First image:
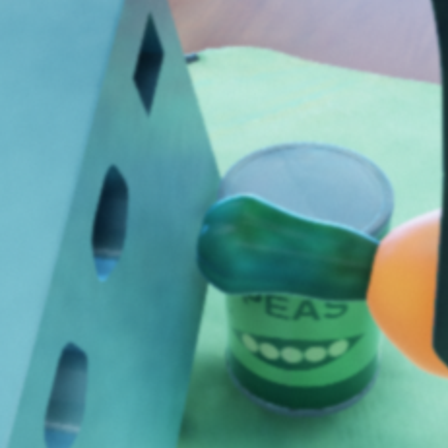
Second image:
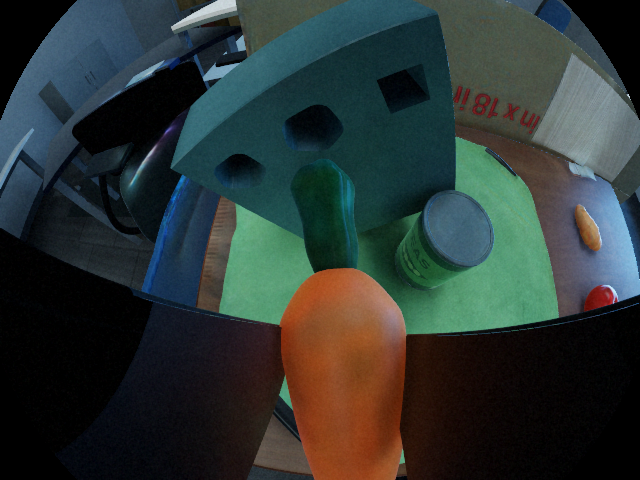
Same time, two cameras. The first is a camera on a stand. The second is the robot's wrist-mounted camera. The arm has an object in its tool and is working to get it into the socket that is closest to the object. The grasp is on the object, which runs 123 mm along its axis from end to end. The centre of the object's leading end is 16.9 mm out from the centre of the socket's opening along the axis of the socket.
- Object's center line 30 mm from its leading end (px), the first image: (373, 270)
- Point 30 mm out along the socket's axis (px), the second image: (328, 206)
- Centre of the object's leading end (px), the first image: (201, 236)
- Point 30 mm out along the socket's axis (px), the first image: (276, 242)
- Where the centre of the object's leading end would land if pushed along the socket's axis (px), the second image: (311, 131)
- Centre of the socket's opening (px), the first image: (111, 221)
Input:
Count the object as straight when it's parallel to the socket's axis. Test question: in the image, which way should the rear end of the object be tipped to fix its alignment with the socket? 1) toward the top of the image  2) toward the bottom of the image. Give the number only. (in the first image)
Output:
1
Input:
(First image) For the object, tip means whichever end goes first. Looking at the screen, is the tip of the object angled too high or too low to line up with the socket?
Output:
Too high
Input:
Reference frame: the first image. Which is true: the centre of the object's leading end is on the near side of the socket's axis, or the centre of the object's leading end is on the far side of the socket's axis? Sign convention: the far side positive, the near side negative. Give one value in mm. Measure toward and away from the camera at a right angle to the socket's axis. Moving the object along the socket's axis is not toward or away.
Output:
-0.4
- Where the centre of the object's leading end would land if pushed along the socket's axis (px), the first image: (110, 225)
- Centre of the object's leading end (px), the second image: (318, 168)
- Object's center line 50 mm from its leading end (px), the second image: (345, 354)
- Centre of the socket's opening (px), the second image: (313, 130)
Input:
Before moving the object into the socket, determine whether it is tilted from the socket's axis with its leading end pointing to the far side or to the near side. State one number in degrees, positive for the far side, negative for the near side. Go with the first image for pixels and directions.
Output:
-2
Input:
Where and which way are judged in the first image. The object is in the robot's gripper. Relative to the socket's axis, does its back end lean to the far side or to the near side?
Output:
Far side
